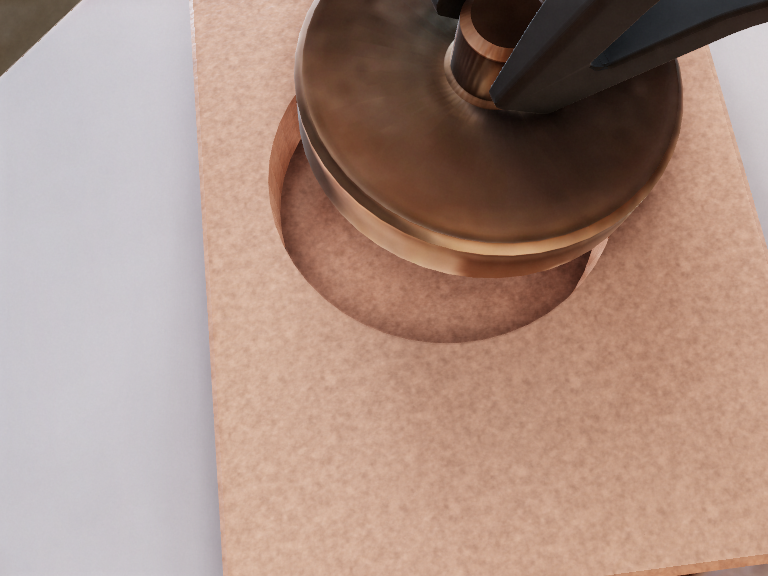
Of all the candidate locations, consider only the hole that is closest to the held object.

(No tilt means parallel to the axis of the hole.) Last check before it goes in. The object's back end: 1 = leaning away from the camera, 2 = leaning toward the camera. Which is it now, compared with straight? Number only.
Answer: 1
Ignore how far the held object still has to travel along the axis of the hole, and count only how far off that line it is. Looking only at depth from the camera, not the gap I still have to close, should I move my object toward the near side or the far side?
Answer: Toward the near side.
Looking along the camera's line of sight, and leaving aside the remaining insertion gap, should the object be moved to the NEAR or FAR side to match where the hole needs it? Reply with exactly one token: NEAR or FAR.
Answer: NEAR
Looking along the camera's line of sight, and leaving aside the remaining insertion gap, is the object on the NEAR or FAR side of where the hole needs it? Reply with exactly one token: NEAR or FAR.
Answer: FAR
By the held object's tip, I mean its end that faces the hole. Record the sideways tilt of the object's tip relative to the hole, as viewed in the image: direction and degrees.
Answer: Left, 3°
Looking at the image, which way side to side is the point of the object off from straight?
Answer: Left
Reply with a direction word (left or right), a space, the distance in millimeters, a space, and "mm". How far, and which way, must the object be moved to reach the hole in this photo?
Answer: left 5 mm
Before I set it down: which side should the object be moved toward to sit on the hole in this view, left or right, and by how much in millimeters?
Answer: Left, 5 millimeters
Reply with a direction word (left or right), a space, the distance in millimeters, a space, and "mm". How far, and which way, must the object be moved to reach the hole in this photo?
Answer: left 5 mm
